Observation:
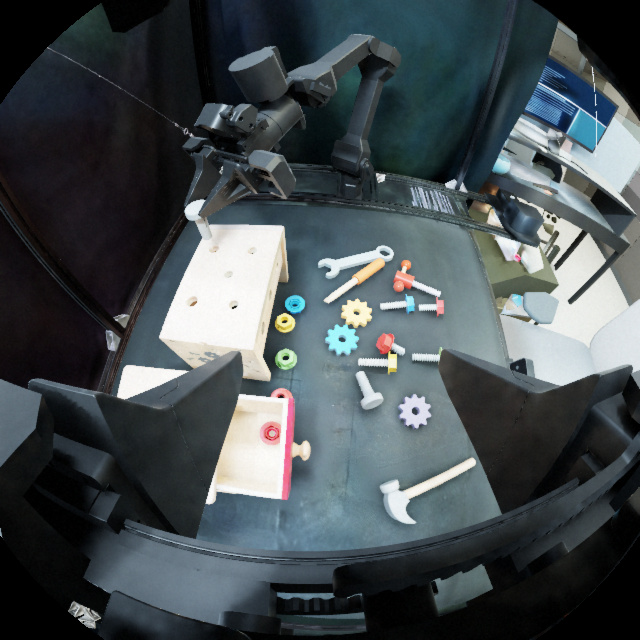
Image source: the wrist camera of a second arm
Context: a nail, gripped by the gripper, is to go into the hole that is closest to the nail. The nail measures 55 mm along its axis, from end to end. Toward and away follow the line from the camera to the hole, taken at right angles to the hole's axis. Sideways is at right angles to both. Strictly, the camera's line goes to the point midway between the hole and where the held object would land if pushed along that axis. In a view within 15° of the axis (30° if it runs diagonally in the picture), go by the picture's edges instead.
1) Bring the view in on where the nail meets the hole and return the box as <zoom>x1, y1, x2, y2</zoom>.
<zoom>170, 180, 270, 280</zoom>
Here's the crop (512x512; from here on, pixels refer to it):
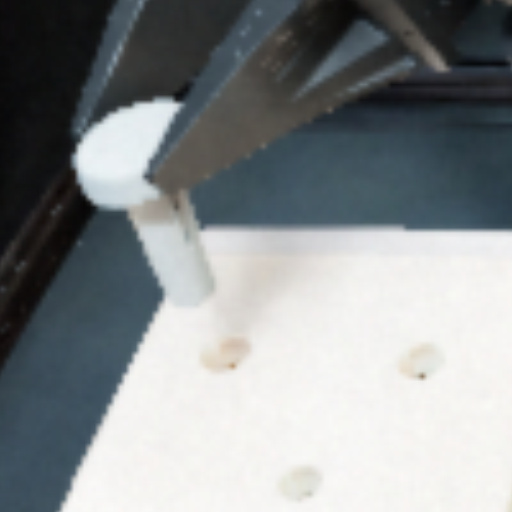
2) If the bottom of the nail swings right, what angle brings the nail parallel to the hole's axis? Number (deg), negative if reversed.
-1
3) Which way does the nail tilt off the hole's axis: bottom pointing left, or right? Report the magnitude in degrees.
1 degree right
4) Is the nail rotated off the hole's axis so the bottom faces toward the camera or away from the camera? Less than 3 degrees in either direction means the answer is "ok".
ok
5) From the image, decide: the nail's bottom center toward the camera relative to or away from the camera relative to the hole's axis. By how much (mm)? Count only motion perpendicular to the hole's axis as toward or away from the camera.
Unclear from this view: probably between 9.0 mm toward and 1.0 mm away. I'd look again from closer, or from another side.
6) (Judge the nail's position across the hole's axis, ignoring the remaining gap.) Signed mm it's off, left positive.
3.0 mm
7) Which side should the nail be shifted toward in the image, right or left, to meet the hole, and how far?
Right, 3.0 mm
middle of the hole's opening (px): [225, 352]
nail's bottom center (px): [192, 292]
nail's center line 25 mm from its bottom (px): [166, 224]
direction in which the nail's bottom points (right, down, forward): [-0.01, 0.50, 0.87]
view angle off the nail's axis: 53 degrees
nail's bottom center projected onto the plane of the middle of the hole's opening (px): [216, 357]
